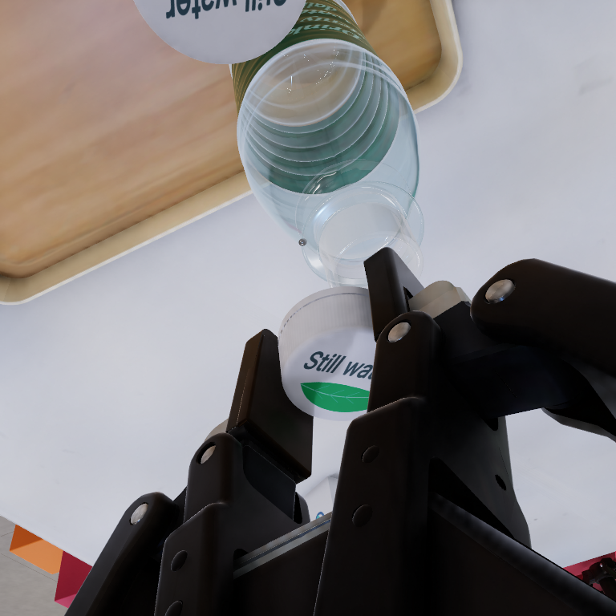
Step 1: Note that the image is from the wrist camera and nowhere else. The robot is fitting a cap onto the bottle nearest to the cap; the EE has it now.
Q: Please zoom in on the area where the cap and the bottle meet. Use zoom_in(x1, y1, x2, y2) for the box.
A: zoom_in(190, 200, 450, 460)
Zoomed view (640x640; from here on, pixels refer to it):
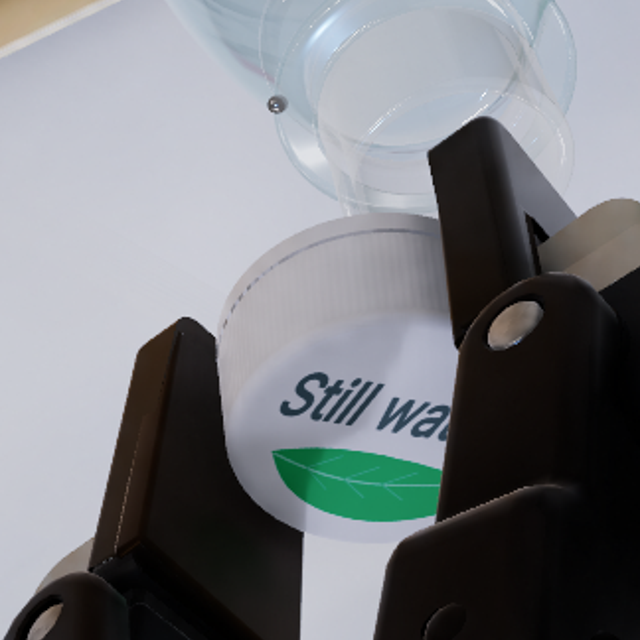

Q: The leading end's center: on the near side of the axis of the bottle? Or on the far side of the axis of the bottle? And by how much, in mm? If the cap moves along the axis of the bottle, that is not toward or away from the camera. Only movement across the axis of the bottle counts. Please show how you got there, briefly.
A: Leading end at (372, 336), bottle at (458, 180)
Gap along the axis ≈ 9.6 mm
Pushed straight on, it lands at (356, 274)
Its miss has a component of 58.9 px to the far side
Scale that way ≈ 6.86 px/mm
Offset = 58.9 / 6.86 = 8.6 mm
Final answer: 8.6 mm to the far side

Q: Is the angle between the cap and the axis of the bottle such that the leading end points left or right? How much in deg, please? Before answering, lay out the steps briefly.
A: Leading end at (372, 336)
10 mm back along its center line: (384, 402)
If it were straight, that would be at (391, 405)
The difference has a component of 5.8 px left
At about 10.05 px/mm, that's 5.8 / 10.05 = 0.6 mm
Its tail end leans asin(0.6 / 10) = 3° that way, so its leading end points right
Final answer: 3° right

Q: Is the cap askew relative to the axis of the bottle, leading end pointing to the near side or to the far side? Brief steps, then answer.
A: Leading end at (372, 336)
10 mm back along its center line: (384, 402)
If it were straight, that would be at (391, 405)
The difference has a component of 5.2 px to the near side
At about 6.65 px/mm, that's 5.2 / 6.65 = 0.8 mm
Its tail end leans asin(0.8 / 10) = 5° that way, so its leading end points to the far side
Final answer: far side

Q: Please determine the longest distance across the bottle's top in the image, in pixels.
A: 246

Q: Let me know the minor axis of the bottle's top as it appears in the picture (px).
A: 183

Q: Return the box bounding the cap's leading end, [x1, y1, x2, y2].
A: [216, 210, 527, 445]

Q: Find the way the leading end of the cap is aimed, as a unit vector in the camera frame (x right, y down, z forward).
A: [-0.07, -0.62, 0.78]
